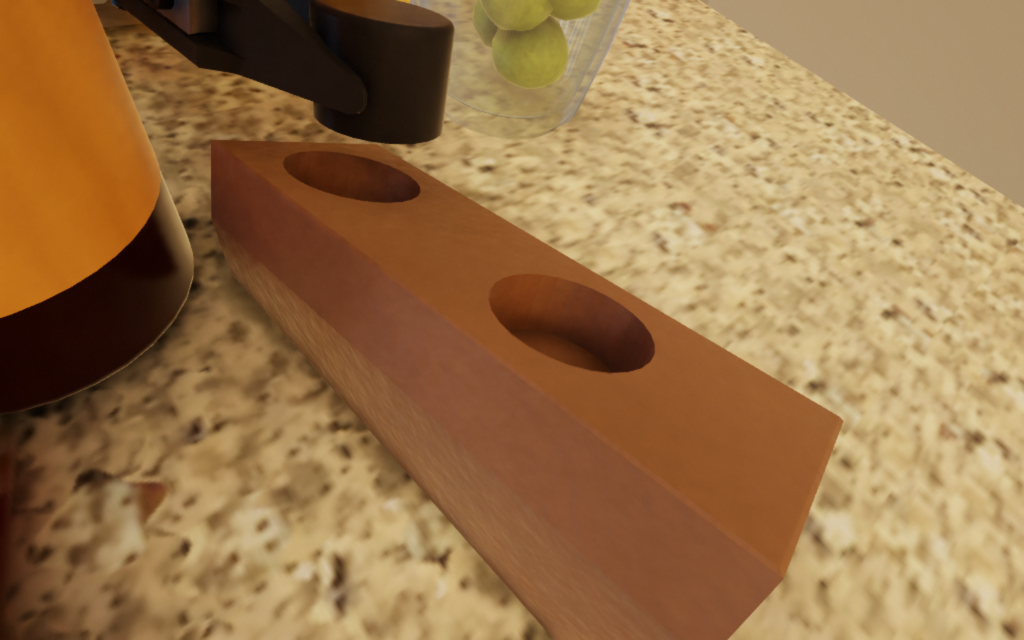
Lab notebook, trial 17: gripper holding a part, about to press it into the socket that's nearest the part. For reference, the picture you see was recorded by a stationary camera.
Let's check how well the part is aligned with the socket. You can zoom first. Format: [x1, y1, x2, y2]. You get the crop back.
[240, 30, 550, 340]
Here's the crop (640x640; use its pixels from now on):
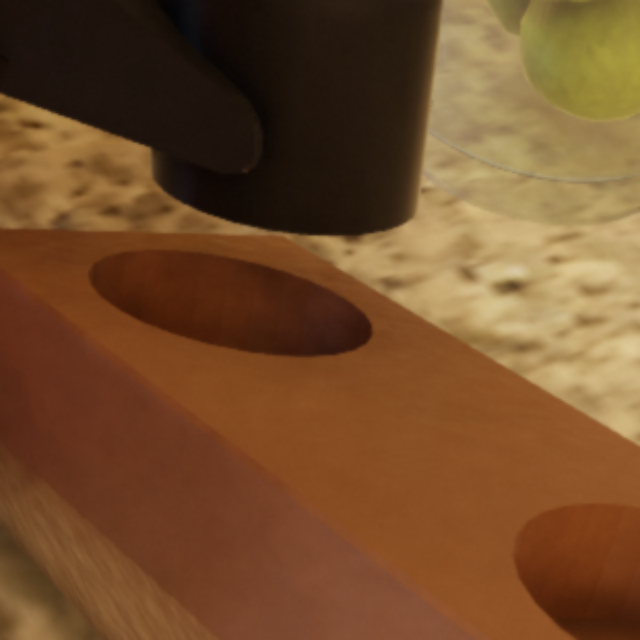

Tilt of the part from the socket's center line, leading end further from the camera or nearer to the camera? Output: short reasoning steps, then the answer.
If it were straight, the part would be seen about 77° from end-on
It's seen about 71° from end-on
Its back end leans 77 - 71 = 6° nearer to the camera, so its leading end points further from the camera
Answer: further

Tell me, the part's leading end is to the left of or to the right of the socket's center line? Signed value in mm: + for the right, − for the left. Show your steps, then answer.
Leading end at [289, 183], socket at [237, 299]
Gap along the axis ≈ 14.1 mm
Pushed straight in, it lands at [271, 297]
Its miss has a component of 33.7 px to the right
Scale that way ≈ 8.51 px/mm
Offset = 33.7 / 8.51 = 4.0 mm
Answer: 4.0

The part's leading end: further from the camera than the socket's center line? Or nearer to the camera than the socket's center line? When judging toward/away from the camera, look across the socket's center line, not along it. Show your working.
Leading end at [289, 183], socket at [237, 299]
Gap along the axis ≈ 14.1 mm
Pushed straight in, it lands at [271, 297]
Its miss has a component of 9.2 px further from the camera
Scale that way ≈ 2.59 px/mm
Offset = 9.2 / 2.59 = 3.6 mm
Answer: further

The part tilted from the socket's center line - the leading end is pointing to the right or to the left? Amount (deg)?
6 deg right

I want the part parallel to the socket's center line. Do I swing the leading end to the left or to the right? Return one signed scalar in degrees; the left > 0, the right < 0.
6

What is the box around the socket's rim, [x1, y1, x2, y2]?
[89, 249, 372, 356]

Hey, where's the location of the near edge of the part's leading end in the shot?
[285, 233]

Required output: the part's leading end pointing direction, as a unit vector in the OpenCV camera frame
[-0.20, 0.77, 0.61]

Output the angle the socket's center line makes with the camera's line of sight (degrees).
72

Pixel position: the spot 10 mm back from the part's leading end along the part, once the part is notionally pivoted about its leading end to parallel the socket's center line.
[302, 95]
